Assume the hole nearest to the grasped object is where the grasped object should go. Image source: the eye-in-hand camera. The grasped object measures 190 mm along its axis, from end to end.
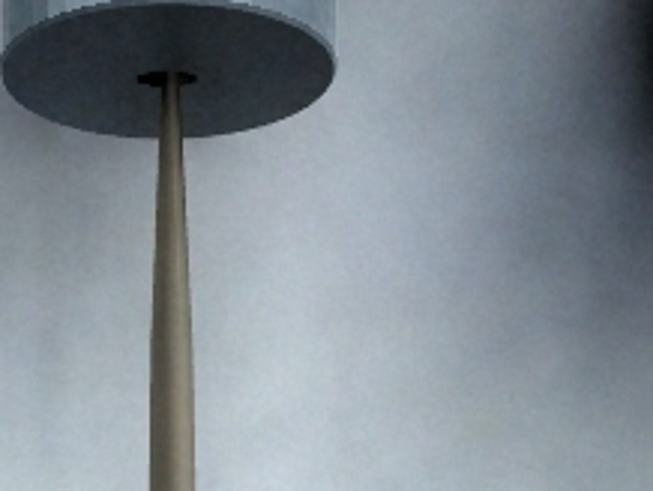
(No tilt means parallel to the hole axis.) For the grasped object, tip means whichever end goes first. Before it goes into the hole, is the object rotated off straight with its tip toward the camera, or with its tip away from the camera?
It's rotated with its tip toward the camera.
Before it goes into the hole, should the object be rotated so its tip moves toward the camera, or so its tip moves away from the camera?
It should be rotated so its tip moves away from the camera.
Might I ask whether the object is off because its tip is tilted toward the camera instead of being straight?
Yes
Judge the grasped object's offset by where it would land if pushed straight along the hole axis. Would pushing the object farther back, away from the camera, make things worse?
No
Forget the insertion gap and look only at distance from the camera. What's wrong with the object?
Too close to the camera.
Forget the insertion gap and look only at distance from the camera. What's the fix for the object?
Move it away from the camera.
